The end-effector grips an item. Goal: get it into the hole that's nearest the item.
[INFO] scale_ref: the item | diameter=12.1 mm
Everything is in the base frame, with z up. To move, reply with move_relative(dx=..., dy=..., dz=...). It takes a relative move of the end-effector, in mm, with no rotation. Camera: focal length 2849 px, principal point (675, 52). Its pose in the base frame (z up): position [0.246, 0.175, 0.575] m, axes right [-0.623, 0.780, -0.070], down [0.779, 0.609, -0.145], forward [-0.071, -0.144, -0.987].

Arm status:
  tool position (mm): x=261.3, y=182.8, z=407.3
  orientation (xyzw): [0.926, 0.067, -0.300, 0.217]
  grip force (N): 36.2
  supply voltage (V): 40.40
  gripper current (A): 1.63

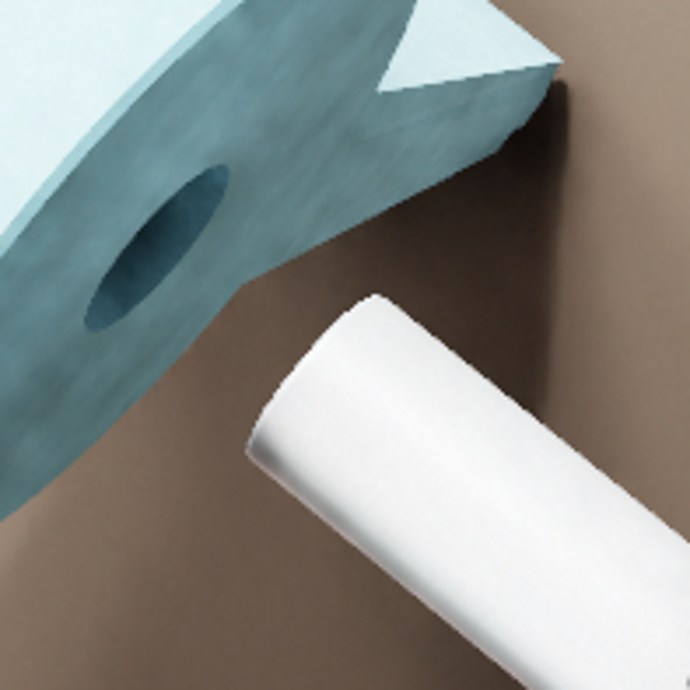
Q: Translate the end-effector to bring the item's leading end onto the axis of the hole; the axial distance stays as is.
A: move_relative(dx=0.4, dy=0.0, dz=-3.4)
